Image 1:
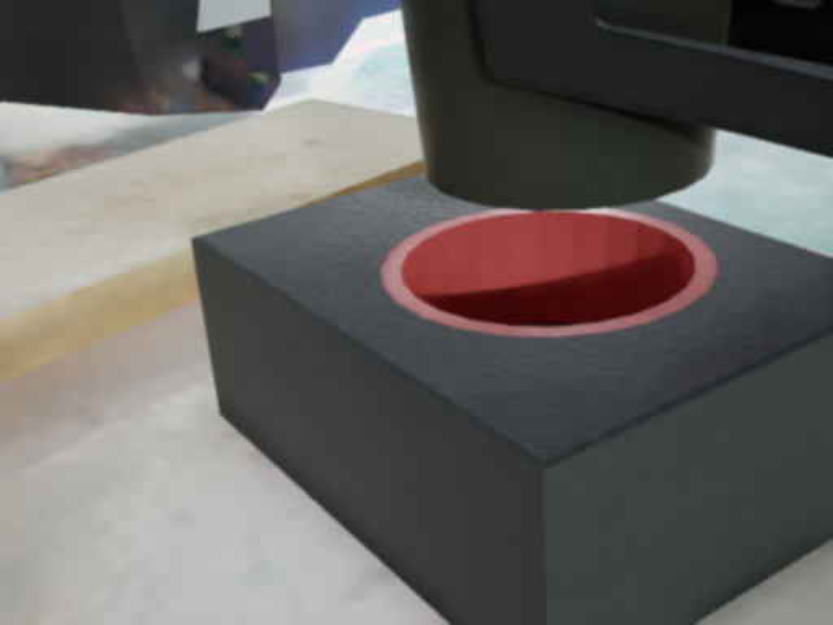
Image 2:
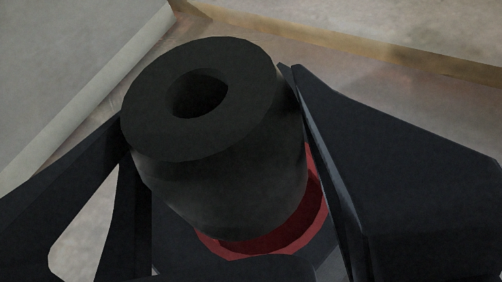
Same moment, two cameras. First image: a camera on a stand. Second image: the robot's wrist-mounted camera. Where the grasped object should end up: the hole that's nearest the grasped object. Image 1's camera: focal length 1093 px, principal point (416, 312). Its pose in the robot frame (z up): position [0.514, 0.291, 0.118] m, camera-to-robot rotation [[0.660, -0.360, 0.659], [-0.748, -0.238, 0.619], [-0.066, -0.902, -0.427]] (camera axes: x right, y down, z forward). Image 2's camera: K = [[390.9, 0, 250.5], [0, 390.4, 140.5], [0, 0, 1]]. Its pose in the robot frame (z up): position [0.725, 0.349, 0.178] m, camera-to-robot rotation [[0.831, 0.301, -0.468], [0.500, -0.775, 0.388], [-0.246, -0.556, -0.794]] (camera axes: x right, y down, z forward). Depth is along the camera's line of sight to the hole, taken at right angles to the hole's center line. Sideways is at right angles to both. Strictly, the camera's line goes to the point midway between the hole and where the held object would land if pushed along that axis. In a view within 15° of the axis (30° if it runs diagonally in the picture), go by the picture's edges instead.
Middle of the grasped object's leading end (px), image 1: (566, 162)
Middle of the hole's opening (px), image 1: (545, 262)
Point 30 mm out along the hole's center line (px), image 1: (543, 95)
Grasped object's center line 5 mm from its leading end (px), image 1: (565, 133)
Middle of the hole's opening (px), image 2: (257, 191)
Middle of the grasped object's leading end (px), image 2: (241, 177)
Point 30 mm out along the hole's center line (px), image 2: (237, 151)
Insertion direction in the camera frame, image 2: [0.25, 0.56, 0.79]
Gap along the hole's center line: 19.0 mm
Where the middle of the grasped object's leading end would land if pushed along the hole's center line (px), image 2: (254, 200)
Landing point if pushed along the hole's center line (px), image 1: (567, 265)

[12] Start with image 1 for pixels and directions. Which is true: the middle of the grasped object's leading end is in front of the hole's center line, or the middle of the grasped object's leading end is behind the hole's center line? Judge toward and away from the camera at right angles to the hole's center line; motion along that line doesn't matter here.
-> In front

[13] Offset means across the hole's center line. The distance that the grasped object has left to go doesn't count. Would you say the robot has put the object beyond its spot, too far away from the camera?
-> No

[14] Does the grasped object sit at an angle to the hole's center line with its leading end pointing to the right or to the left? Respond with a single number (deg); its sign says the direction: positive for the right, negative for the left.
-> +1

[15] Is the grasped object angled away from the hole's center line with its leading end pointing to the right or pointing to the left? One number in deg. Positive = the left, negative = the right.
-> -1

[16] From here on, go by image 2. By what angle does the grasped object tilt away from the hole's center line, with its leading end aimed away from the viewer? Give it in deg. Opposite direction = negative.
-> -1

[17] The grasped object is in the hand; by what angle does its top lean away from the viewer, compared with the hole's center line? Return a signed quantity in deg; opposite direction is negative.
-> +1

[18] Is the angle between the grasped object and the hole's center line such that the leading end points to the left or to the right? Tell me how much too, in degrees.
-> Left, 1°
